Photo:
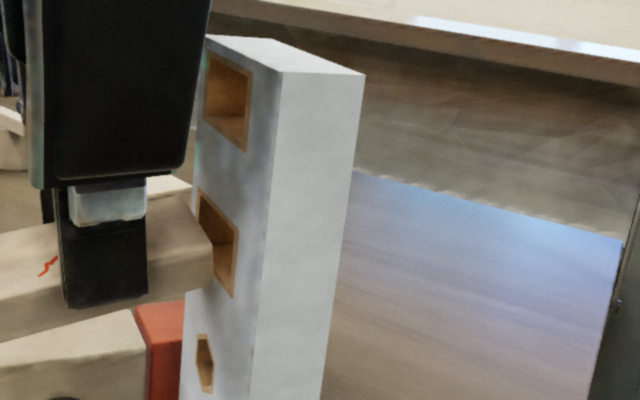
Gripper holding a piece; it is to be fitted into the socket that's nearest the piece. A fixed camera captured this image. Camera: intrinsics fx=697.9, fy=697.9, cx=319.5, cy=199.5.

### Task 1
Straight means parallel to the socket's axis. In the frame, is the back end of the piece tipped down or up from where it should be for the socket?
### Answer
down
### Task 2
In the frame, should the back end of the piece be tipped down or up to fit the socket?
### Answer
up
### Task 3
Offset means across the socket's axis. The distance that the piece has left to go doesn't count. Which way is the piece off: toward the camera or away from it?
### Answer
Away from the camera, 6.7 mm.
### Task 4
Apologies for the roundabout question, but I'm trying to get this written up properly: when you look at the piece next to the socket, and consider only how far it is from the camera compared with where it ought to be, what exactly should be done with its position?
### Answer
Move it closer to the camera
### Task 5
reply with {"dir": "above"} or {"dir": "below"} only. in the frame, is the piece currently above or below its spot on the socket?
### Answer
{"dir": "above"}
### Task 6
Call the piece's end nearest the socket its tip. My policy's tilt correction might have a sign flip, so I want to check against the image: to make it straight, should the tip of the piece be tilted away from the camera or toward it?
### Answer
The tip should be tilted away from the camera.
